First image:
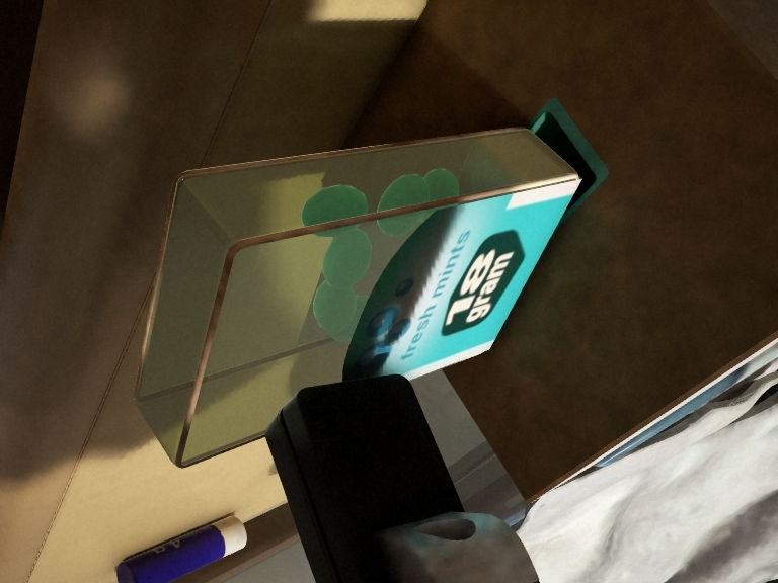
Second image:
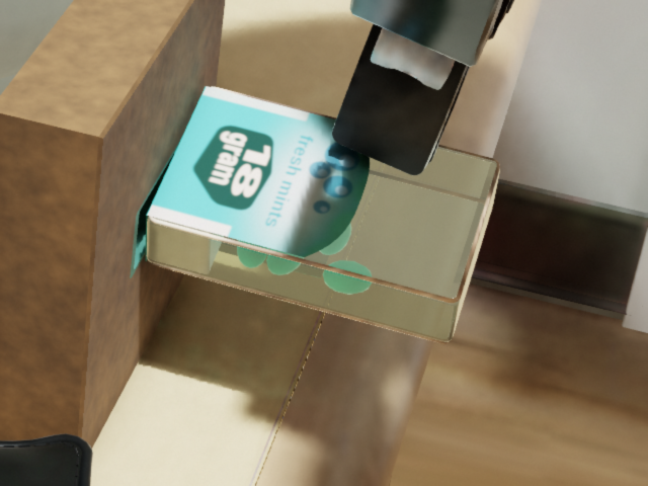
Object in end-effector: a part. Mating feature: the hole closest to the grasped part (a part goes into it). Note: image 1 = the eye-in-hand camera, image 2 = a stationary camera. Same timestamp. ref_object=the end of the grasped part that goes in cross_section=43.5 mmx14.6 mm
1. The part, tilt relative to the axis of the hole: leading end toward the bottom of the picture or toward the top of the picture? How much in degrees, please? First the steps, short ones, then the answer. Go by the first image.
Leading end at (506, 244)
50 mm back along its center line: (285, 307)
If it were straight, that would be at (286, 311)
The difference has a component of 3.8 px toward the top of the picture
At about 6.78 px/mm, that's 3.8 / 6.78 = 0.6 mm
Its rear end leans asin(0.6 / 50) = 1° that way, so its leading end points toward the bottom of the picture
Final answer: Down, 1 degree
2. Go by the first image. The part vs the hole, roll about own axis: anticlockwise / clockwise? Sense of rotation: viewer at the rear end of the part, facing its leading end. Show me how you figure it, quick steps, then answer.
Across its leading end, its midline runs from (481, 220) to (533, 269)
Matched to the hole, that would run from (485, 213) to (528, 276)
So it's rolled about 14° anticlockwise
Final answer: Anticlockwise
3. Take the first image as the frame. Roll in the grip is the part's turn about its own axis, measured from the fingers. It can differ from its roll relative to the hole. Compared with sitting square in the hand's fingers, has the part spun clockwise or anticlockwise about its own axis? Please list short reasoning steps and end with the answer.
Across its leading end, its midline runs from (481, 220) to (533, 269)
Square in the fingers, that would run from (485, 213) to (528, 276)
So it's rolled about 16° anticlockwise
Final answer: Anticlockwise
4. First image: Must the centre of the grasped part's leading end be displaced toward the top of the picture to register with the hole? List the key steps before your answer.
Leading end at (506, 244), hole at (503, 222)
Gap along the axis ≈ 1.2 mm
Pushed straight in, it lands at (511, 243)
Its miss has a component of 22.7 px toward the bottom of the picture
Scale that way ≈ 5.39 px/mm
Offset = 22.7 / 5.39 = 4.2 mm
Final answer: Yes
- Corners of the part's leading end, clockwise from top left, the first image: (527, 123), (586, 172), (488, 351), (441, 303)
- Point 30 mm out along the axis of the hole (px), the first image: (383, 255)
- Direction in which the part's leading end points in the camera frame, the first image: [0.74, -0.22, 0.64]
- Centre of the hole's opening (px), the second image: (167, 189)
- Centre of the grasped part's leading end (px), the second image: (175, 172)
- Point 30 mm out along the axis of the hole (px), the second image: (297, 220)
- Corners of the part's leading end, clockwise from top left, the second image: (206, 83), (205, 128), (144, 264), (143, 219)
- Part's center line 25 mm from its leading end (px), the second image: (284, 199)
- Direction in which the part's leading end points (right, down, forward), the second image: [-0.96, -0.25, 0.13]
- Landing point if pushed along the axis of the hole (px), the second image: (170, 170)
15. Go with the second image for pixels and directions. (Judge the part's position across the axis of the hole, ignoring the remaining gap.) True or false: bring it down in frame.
True
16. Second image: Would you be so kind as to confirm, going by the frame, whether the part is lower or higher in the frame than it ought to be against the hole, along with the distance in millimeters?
Higher, 4.1 mm
